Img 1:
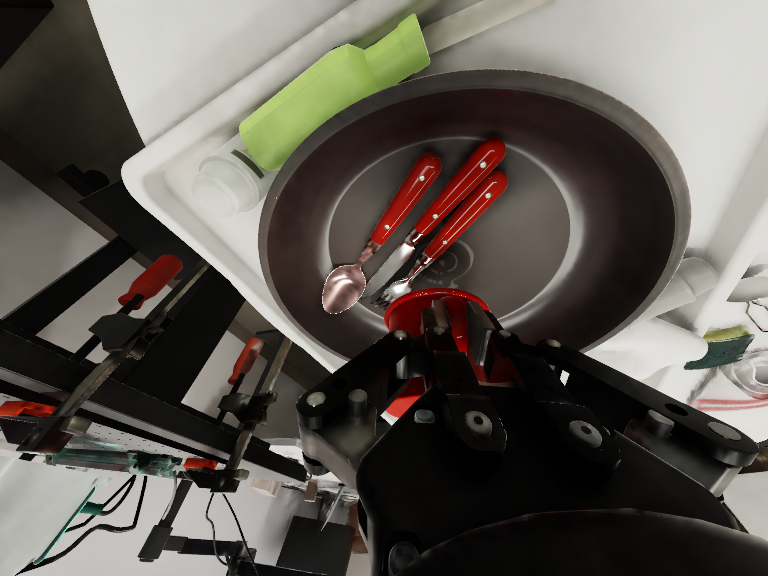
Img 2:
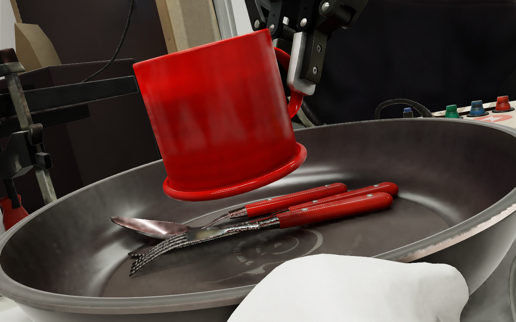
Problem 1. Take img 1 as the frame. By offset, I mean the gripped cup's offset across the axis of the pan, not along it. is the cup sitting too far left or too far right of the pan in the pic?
too far left

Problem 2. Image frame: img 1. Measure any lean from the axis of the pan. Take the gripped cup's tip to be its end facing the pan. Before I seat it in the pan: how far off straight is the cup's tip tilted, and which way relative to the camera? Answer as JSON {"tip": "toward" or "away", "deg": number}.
{"tip": "toward", "deg": 6.1}

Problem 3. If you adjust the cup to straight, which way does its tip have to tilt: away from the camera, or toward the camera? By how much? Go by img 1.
Away from the camera, 6.1 degrees

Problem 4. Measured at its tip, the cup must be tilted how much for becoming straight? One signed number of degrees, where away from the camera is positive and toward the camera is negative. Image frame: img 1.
+6.1°

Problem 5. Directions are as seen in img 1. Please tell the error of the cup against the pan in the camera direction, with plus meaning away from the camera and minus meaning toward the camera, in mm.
+13.3 mm

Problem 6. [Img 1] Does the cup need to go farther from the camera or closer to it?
Closer to the camera, by 13.3 mm.

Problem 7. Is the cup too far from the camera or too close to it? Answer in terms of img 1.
Too far from the camera, by 13.3 mm.
